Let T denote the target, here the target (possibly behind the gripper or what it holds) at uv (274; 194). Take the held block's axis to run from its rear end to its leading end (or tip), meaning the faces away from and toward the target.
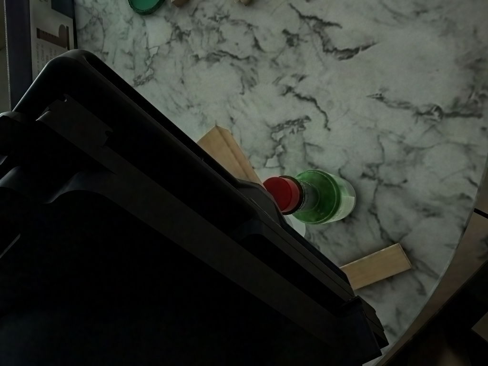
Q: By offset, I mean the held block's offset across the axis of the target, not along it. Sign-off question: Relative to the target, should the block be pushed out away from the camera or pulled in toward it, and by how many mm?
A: In toward the camera, 7.8 mm
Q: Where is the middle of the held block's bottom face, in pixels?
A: (244, 193)
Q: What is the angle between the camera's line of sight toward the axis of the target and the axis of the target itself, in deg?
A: 22.2 degrees
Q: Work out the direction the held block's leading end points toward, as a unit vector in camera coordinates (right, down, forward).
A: [0.45, 0.05, 0.89]
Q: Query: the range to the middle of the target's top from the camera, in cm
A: 20.3 cm
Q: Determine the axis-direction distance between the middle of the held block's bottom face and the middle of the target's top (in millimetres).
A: 26.0 mm
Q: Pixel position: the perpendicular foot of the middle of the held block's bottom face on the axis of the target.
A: (256, 193)
